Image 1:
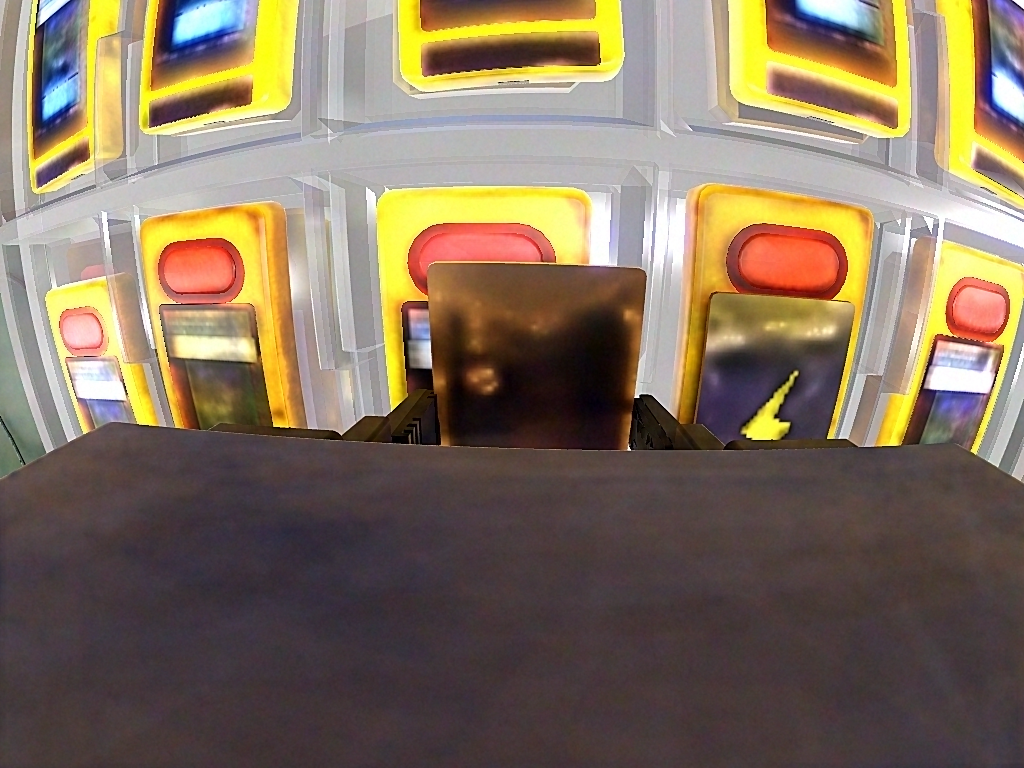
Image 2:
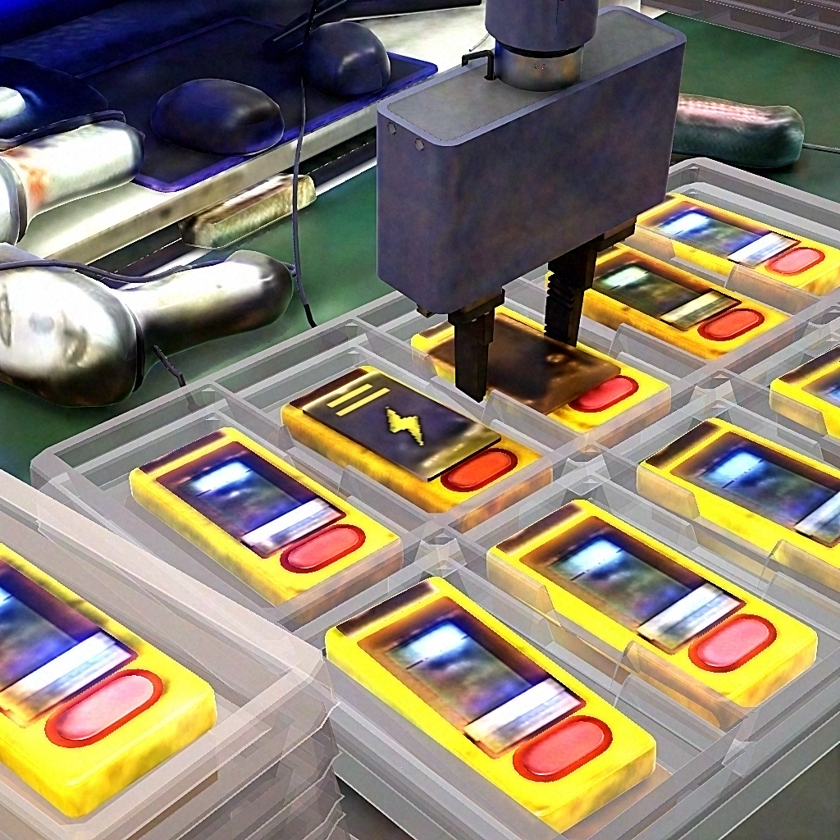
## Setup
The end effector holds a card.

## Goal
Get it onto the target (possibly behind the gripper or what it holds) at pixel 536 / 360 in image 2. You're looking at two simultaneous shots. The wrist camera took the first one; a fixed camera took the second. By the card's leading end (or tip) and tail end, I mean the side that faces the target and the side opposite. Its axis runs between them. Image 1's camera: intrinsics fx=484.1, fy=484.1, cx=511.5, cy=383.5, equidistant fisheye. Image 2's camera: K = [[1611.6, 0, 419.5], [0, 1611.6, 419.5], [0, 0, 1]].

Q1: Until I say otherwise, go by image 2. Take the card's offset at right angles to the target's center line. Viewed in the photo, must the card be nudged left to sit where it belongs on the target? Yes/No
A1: No
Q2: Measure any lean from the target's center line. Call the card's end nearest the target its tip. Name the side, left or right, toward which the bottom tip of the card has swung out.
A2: right
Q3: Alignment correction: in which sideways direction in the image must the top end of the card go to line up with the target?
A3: Right
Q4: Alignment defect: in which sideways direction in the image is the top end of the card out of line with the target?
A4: Left
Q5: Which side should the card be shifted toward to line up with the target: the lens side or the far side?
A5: the far side
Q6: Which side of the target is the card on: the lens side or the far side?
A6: the lens side
